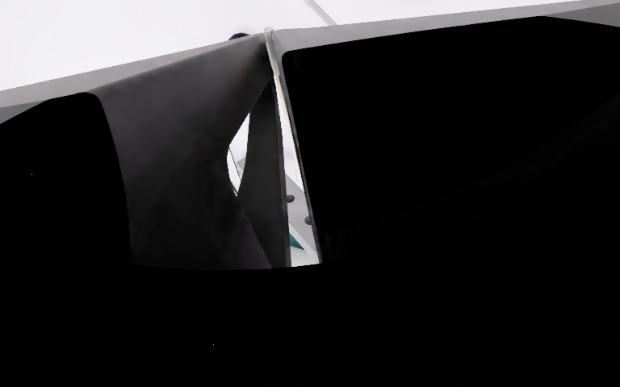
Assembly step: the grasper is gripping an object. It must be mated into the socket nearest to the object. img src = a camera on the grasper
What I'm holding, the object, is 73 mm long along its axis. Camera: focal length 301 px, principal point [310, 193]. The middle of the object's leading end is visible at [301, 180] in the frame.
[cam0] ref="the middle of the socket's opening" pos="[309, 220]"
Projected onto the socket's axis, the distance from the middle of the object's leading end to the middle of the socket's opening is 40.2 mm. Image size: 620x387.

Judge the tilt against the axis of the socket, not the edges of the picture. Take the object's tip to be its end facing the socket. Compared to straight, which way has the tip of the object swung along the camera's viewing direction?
Away from the camera
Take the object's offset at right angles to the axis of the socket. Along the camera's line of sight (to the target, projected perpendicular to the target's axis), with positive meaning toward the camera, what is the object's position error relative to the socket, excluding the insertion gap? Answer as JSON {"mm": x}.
{"mm": 2.7}
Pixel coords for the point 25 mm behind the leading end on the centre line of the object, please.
[294, 147]
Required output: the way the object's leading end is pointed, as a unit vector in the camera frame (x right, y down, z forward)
[0.09, 0.48, 0.87]
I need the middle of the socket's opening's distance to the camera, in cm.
17.3 cm
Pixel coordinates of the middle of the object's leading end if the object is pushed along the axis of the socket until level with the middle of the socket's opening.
[310, 224]
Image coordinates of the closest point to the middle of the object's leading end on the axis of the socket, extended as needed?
[300, 176]
